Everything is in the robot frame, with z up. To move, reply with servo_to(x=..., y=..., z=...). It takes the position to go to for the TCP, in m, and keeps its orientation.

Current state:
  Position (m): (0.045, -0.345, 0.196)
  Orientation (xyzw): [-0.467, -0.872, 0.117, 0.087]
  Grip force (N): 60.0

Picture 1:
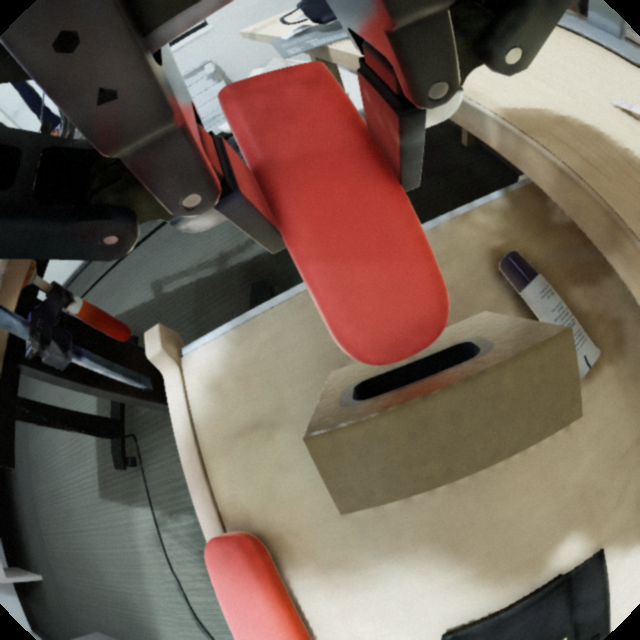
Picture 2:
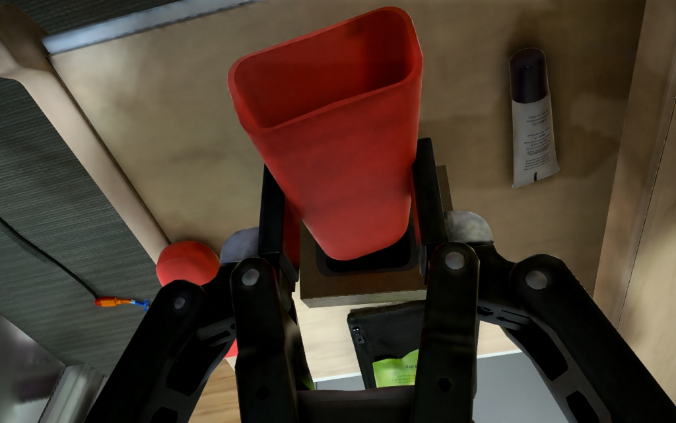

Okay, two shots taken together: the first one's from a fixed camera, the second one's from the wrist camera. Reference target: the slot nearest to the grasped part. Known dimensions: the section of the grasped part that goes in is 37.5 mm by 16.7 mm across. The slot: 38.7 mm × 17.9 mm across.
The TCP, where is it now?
(0.045, -0.345, 0.196)

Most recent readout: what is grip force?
60.0 N
